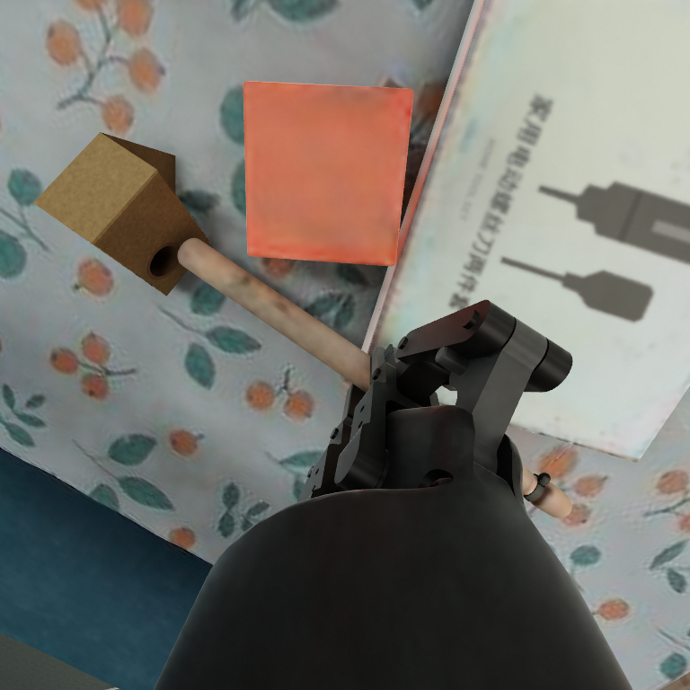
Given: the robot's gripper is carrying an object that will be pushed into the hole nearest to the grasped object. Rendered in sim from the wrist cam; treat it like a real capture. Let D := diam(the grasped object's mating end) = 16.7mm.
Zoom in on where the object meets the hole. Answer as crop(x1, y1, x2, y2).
crop(100, 160, 300, 360)
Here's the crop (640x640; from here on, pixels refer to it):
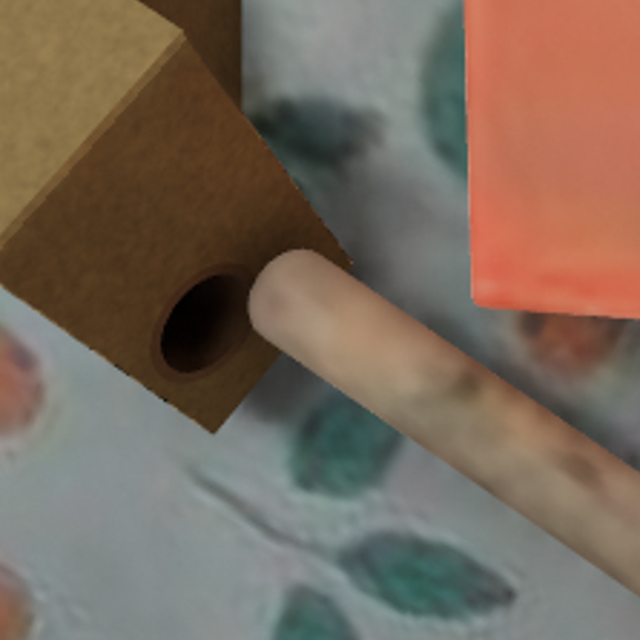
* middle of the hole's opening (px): (207, 324)
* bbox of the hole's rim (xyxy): [160, 274, 250, 372]
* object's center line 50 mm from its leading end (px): (511, 447)
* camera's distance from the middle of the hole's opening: 22.2 cm
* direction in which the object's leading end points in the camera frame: [-0.82, -0.56, 0.07]
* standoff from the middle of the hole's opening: 3.4 mm
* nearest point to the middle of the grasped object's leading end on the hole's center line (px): (223, 334)
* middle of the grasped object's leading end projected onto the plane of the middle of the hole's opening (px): (255, 271)
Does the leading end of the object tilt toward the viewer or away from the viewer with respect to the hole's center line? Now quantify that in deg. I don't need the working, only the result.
toward, 1 degree
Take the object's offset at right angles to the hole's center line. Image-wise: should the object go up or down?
Down
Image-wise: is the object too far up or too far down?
Too far up
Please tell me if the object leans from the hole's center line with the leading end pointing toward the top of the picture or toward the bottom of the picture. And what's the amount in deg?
0 degrees
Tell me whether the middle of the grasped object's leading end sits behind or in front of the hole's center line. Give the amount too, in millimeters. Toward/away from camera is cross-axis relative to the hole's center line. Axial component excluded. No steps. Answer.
behind, 2.1 mm
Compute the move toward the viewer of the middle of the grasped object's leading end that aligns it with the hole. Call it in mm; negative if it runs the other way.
2.1
